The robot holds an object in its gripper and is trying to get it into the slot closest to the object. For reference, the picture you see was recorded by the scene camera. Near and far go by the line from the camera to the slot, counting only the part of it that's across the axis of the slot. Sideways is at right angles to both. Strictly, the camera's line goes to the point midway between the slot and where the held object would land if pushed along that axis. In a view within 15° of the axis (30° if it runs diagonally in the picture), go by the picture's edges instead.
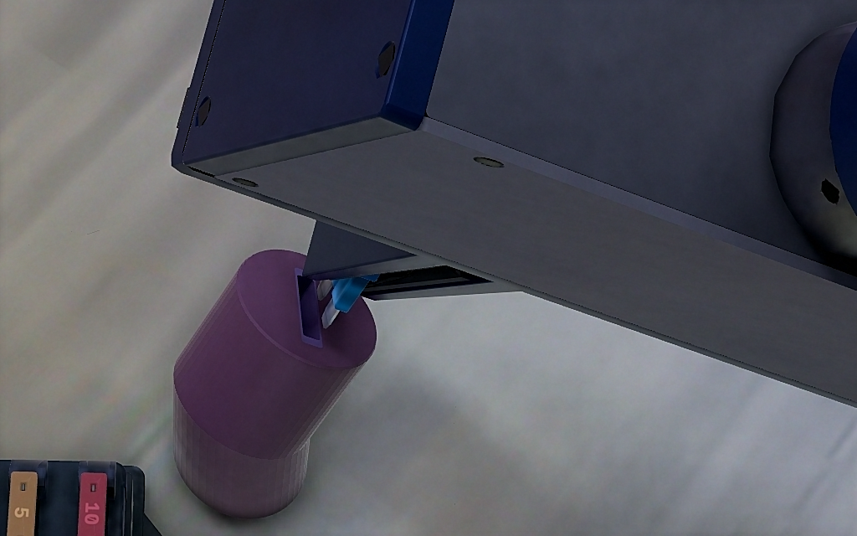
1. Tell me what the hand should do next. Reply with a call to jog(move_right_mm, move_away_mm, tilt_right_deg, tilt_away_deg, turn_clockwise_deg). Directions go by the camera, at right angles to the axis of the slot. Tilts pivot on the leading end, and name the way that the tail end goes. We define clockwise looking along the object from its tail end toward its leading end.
jog(-2.4, 3.9, 3, -5, -1)
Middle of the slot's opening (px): (308, 307)
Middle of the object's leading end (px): (321, 309)
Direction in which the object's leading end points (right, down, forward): [-0.48, 0.73, 0.49]
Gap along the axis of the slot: 4 mm
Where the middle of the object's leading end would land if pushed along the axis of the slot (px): (311, 322)
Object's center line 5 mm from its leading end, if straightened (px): (332, 293)
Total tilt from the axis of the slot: 5.5°
